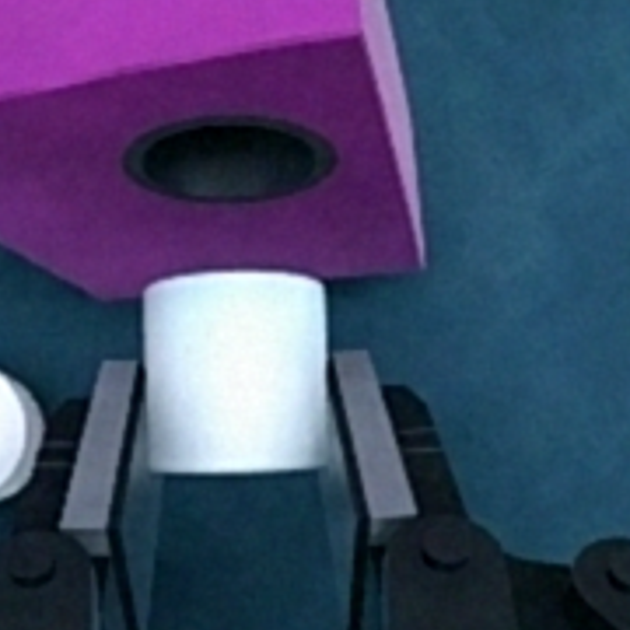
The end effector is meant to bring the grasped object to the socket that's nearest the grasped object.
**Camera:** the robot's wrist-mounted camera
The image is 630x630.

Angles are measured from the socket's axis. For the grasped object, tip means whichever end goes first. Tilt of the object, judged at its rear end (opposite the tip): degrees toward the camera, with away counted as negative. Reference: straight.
-4°
